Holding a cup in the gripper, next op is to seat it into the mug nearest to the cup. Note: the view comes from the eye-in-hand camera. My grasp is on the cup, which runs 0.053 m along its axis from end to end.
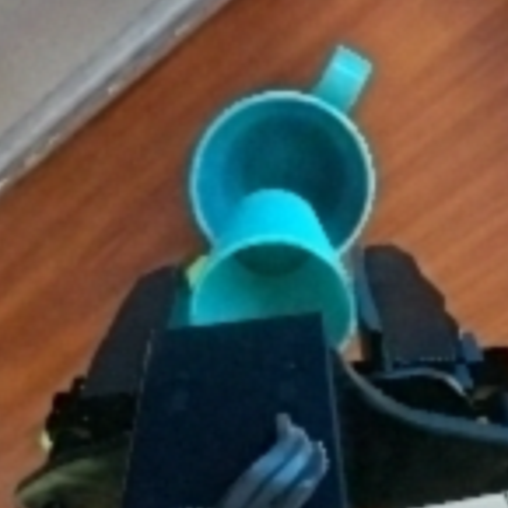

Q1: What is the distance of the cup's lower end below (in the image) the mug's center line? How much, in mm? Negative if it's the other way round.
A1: 14.2

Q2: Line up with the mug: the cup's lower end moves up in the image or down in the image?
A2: Up

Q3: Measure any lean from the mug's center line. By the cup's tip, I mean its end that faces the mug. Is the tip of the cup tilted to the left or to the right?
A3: The tip is tilted to the left.

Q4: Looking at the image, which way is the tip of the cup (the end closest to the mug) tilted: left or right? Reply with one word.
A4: left

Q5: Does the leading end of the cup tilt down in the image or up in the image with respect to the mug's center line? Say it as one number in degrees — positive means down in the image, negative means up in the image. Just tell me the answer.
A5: -12.4
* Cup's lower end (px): (272, 233)
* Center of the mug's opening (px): (280, 186)
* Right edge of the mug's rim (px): (367, 187)
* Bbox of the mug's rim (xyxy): [195, 98, 366, 270]
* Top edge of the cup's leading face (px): (272, 188)
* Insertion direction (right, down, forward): [0.08, -0.24, 0.97]
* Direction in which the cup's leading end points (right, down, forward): [0.04, -0.44, 0.90]
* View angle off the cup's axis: 22.2°

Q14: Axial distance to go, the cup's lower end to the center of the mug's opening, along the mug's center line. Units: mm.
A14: Can't tell exactly when looking along the axis: probably 0 to 15 mm. A side view would help.
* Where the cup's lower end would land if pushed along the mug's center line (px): (272, 230)
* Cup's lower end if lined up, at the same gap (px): (280, 188)
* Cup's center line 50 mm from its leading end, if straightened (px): (264, 268)
